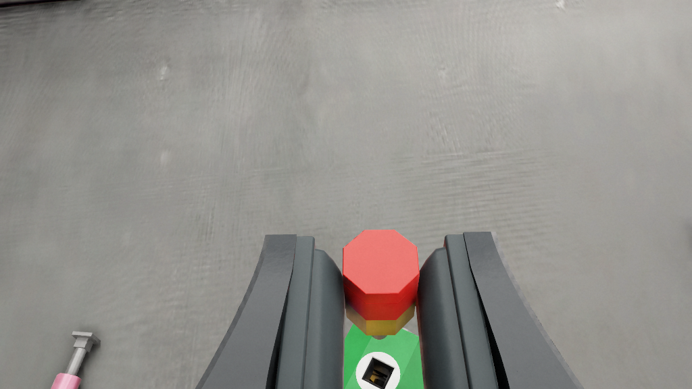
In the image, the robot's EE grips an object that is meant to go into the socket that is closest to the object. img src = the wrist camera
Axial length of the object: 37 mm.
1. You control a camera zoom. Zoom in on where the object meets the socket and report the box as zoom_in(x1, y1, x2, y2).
zoom_in(310, 249, 450, 389)
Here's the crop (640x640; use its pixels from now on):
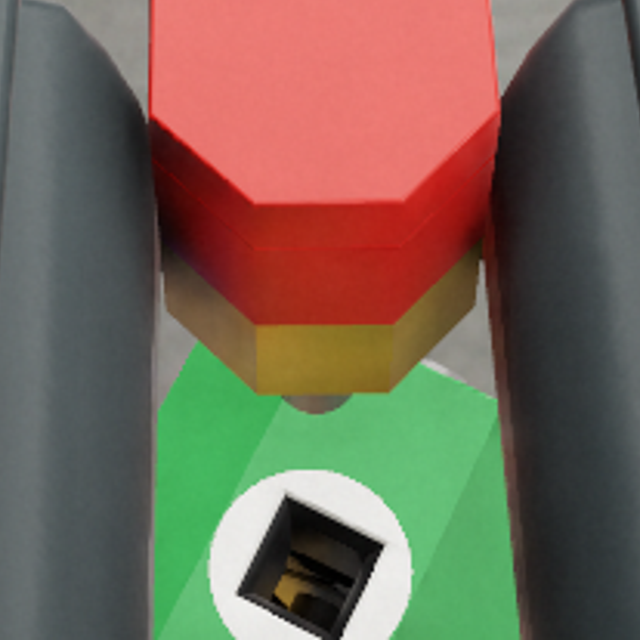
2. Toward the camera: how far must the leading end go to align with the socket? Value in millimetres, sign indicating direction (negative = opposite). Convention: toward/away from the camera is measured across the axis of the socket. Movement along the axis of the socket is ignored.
4
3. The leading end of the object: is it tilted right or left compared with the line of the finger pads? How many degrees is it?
0.0°
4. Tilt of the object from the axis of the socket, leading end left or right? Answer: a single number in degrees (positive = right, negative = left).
-0.7
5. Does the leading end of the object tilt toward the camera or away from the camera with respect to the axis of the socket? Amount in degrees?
Toward, 0.9°
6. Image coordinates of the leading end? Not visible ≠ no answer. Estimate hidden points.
[315, 387]
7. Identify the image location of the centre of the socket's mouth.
[310, 568]
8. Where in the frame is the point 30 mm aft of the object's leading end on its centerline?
[320, 126]
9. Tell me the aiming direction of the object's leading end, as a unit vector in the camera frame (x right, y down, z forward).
[0.04, 0.63, 0.77]
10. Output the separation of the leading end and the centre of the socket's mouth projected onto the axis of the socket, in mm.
20 mm
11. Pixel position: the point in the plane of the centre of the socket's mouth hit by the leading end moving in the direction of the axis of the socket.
[316, 514]
